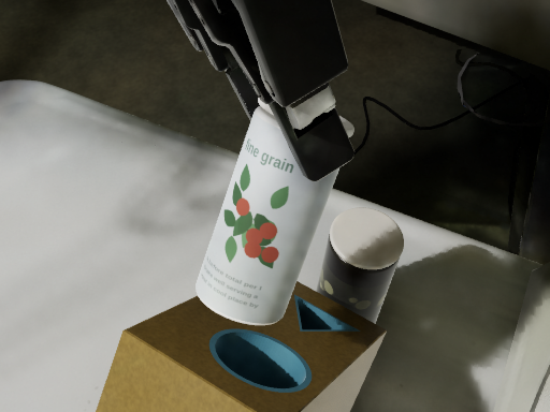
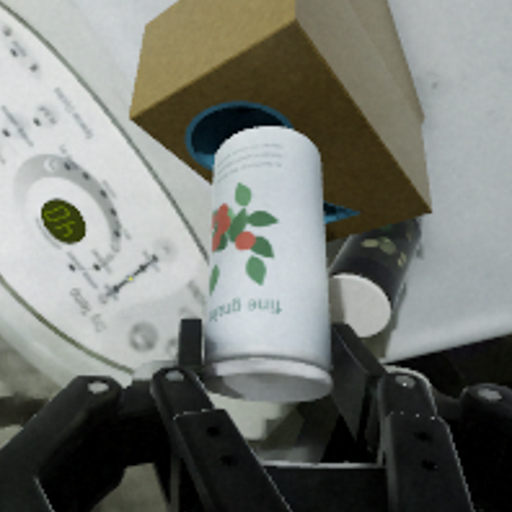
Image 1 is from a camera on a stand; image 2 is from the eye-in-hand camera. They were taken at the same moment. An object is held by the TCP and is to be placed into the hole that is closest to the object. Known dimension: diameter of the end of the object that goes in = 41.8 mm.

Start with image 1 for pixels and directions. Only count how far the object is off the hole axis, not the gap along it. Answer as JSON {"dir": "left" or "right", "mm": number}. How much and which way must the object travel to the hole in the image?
{"dir": "right", "mm": 18.6}
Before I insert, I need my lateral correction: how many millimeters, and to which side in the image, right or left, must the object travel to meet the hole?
18.6 mm, right
